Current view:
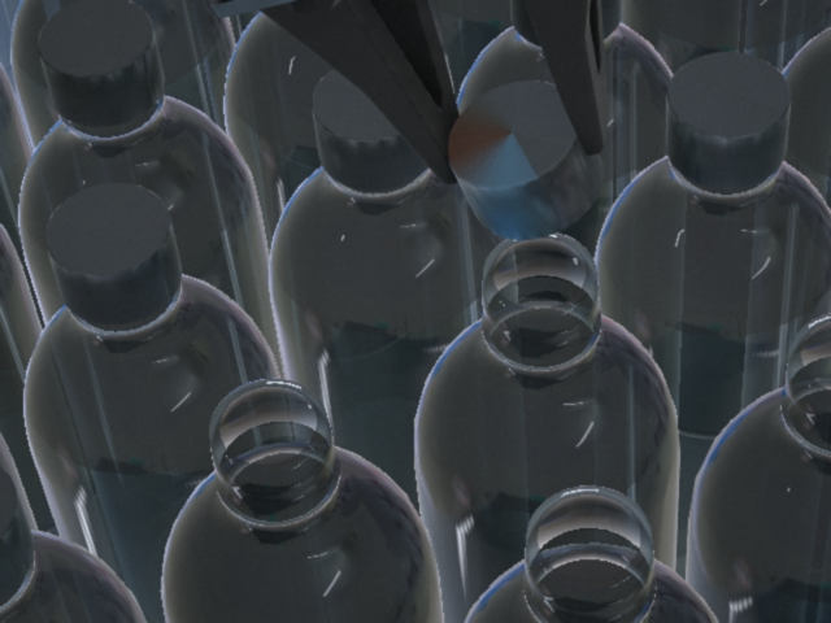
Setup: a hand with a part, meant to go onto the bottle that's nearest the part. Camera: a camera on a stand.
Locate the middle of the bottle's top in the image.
(539, 272)

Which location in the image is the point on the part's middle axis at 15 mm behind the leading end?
(515, 138)

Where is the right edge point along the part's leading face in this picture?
(603, 170)

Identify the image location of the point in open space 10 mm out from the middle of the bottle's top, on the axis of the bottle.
(538, 241)

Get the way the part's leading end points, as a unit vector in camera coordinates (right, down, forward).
[0.33, 0.57, 0.75]

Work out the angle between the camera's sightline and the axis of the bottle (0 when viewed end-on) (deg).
41.1 degrees

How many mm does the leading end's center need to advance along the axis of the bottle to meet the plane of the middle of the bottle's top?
29.9 mm

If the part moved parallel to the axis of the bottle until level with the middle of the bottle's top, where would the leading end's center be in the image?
(541, 281)

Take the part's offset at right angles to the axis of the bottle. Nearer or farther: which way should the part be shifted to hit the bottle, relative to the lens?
Farther

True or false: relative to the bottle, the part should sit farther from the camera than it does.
True

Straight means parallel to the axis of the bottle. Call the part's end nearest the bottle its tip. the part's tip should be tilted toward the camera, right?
yes

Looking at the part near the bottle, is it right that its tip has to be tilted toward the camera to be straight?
Yes

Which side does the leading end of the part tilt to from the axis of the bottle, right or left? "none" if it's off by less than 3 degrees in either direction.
right
